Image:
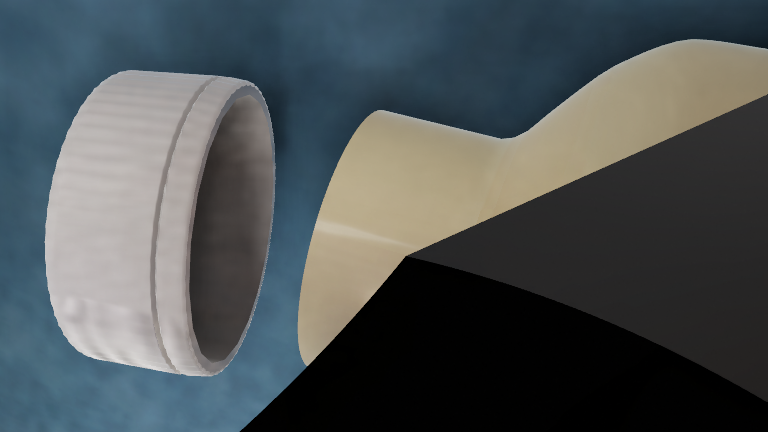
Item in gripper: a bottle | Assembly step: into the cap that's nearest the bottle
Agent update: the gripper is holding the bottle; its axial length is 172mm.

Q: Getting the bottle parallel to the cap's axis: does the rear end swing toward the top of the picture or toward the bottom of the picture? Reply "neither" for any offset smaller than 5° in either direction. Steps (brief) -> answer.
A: Leading end at (351, 239)
10 mm back along its center line: (424, 260)
If it were straight, that would be at (427, 249)
The difference has a component of 11.2 px toward the bottom of the picture
At about 7.73 px/mm, that's 11.2 / 7.73 = 1.4 mm
Its rear end leans asin(1.4 / 10) = 8° that way, so its leading end points toward the top of the picture
Answer: up
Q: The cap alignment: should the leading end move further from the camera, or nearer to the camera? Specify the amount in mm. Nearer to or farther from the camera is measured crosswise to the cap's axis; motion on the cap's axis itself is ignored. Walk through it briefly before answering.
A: Leading end at (351, 239), cap at (236, 229)
Gap along the axis ≈ 16.6 mm
Pushed straight in, it lands at (230, 224)
Its miss has a component of 7.2 px nearer to the camera
Scale that way ≈ 2.1 px/mm
Offset = 7.2 / 2.1 = 3.4 mm
Answer: further, 3.4 mm
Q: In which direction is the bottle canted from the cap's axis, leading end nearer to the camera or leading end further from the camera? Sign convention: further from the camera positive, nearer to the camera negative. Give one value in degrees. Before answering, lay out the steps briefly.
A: Leading end at (351, 239)
10 mm back along its center line: (424, 260)
If it were straight, that would be at (427, 249)
The difference has a component of 0.5 px nearer to the camera
At about 0.51 px/mm, that's 0.5 / 0.51 = 1.0 mm
Its rear end leans asin(1.0 / 10) = 6° that way, so its leading end points further from the camera
Answer: 6
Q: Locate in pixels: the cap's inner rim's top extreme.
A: (254, 96)
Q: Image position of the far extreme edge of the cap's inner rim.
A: (269, 232)
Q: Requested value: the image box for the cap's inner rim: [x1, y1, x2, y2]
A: [188, 95, 273, 362]
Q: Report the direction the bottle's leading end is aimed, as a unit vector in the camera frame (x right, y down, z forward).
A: [-0.94, -0.26, 0.23]
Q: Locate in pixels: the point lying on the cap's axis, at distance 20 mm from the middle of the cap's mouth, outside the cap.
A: (380, 246)
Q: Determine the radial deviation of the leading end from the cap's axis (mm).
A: 3.5 mm
